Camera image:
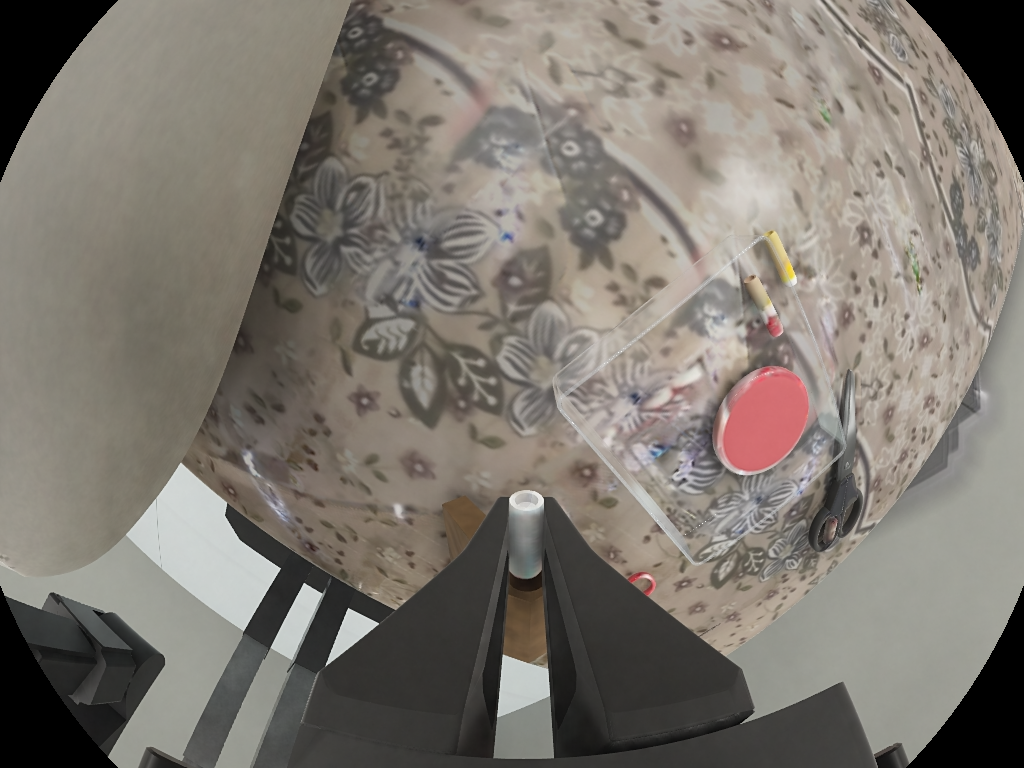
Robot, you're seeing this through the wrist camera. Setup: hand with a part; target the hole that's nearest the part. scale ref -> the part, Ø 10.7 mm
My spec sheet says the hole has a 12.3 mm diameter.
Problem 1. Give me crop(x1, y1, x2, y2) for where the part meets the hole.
crop(440, 500, 590, 650)
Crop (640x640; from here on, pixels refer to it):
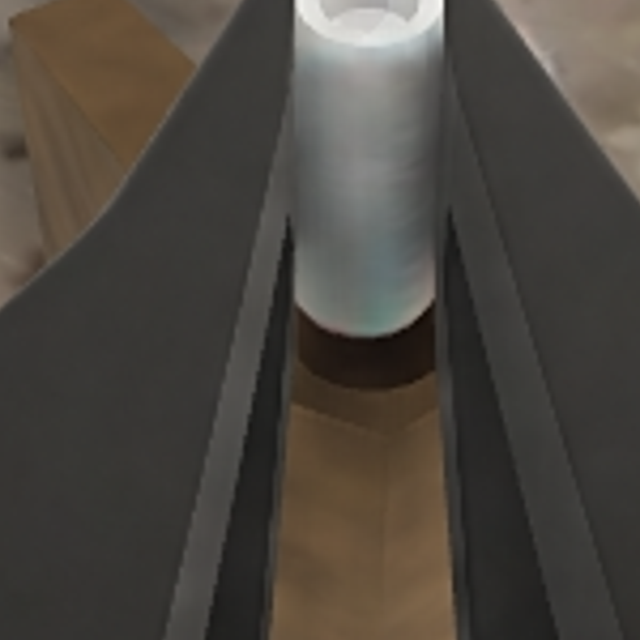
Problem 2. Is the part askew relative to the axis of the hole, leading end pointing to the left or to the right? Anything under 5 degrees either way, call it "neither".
neither
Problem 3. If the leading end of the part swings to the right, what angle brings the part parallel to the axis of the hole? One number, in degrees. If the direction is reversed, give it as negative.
0
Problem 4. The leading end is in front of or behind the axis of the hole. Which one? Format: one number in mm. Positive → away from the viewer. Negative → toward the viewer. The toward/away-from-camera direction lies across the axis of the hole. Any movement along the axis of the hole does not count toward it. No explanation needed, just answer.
2.0
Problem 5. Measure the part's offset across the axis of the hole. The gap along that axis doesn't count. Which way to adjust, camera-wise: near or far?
Near.
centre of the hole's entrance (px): [371, 327]
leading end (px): [363, 292]
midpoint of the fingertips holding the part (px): [366, 53]
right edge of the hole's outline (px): [456, 327]
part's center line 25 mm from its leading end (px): [368, 39]
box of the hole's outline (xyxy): [287, 267, 455, 390]
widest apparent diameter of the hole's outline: 168 px
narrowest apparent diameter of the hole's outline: 123 px
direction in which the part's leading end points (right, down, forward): [0.01, 0.94, 0.35]
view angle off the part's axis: 42 degrees
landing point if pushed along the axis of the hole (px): [362, 307]
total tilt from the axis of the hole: 0 degrees
